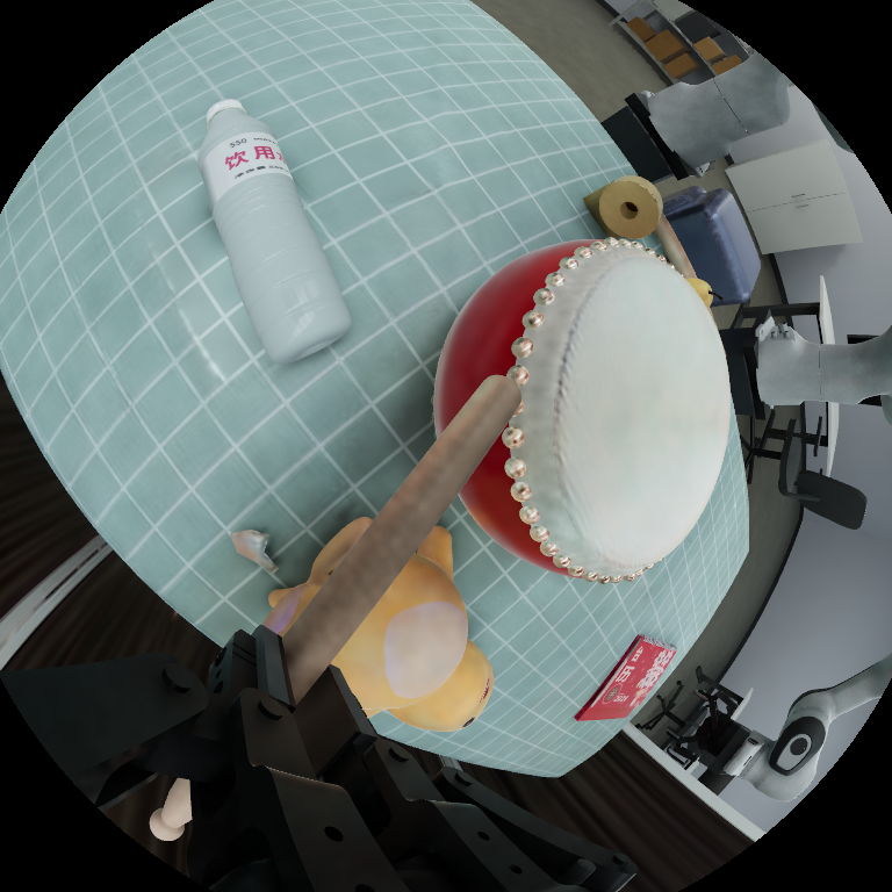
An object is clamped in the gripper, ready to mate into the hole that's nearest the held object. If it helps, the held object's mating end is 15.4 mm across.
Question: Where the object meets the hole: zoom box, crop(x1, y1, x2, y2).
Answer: crop(360, 190, 770, 600)
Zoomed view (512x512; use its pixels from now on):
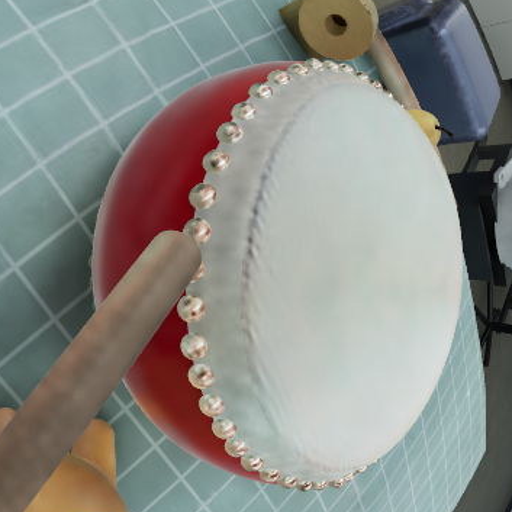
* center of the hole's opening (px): (335, 25)
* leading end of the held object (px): (183, 244)
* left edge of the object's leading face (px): (164, 234)
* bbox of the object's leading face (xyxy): [164, 226, 203, 261]
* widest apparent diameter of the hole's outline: 24 px
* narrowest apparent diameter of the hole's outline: 20 px
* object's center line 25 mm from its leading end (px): (136, 308)
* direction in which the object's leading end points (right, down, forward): [0.57, -0.74, 0.36]
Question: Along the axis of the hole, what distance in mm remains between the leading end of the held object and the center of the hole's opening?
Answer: Hard to tell at this size: about 264 to 301 mm. A closer look would settle it.
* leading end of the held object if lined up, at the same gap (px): (172, 247)
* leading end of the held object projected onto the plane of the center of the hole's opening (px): (340, 22)
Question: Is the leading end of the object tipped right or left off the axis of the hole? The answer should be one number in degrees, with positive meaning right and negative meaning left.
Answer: 1.4
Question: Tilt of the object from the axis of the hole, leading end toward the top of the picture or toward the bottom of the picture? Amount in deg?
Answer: up, 2.9°
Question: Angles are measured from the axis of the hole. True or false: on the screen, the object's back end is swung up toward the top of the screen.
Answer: False
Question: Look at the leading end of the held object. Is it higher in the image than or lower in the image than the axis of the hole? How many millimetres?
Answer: higher, 3 mm
